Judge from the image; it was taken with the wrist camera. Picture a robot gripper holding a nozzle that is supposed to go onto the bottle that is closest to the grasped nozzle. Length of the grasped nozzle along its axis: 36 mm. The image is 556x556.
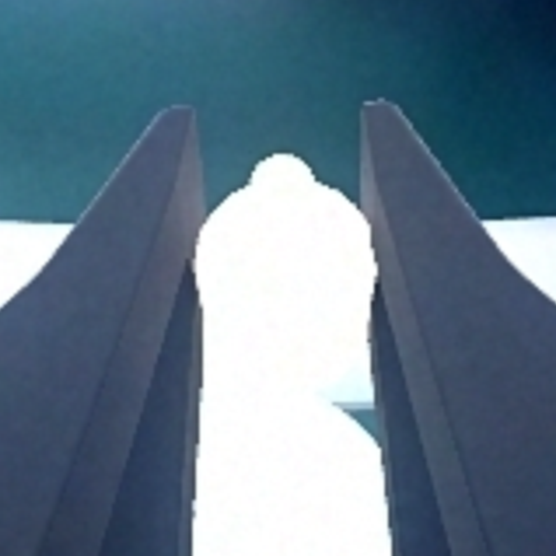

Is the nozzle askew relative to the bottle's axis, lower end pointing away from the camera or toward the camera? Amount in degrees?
Away, 13°
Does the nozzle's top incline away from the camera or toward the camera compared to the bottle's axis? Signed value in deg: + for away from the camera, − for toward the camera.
-13
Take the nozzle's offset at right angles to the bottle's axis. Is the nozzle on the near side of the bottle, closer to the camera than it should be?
No
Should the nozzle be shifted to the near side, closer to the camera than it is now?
Yes
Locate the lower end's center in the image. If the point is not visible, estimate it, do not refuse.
(288, 317)
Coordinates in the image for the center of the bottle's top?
(256, 453)
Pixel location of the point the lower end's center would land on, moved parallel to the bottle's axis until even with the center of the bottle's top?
(270, 390)
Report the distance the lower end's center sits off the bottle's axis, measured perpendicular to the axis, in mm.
8.5 mm
